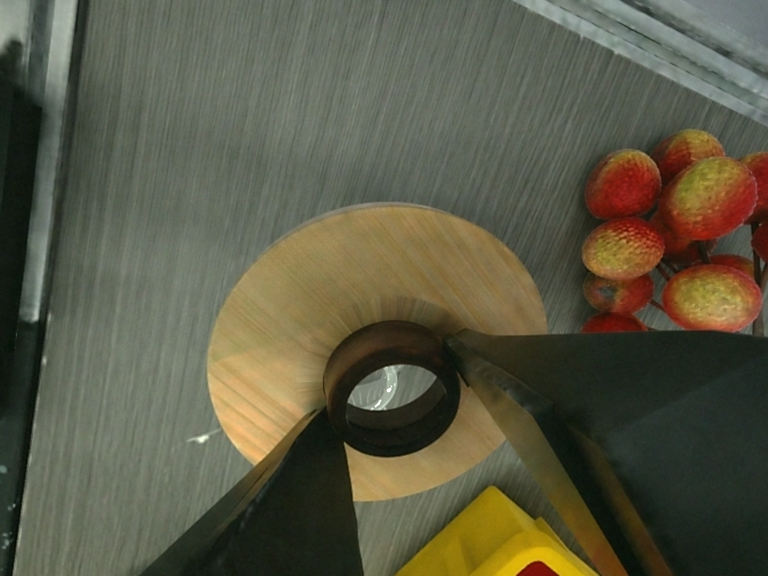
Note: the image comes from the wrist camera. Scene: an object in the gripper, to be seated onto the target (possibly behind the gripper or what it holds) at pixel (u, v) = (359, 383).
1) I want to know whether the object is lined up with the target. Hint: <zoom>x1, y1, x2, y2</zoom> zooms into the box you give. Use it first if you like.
<zoom>170, 100, 620, 550</zoom>
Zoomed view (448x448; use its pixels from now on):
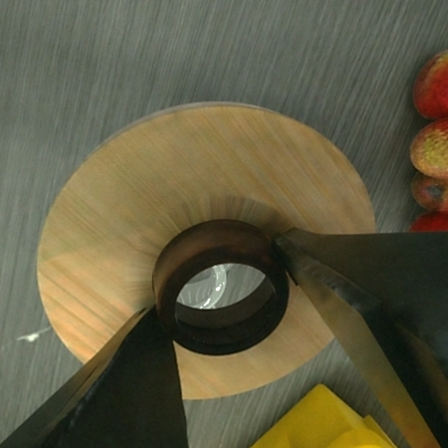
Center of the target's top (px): [188, 282]
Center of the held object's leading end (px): [213, 259]
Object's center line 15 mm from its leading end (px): [220, 283]
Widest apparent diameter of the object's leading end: 312 px
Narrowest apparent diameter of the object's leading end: 268 px
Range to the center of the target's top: 14.5 cm
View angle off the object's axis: 34°
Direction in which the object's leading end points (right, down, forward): [-0.15, -0.34, 0.93]
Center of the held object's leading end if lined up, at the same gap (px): [189, 296]
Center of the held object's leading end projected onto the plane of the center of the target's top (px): [210, 248]
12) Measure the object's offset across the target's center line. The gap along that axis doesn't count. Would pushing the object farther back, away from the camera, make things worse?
No
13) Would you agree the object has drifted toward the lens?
Yes
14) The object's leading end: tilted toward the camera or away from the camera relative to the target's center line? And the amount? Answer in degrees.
8° toward
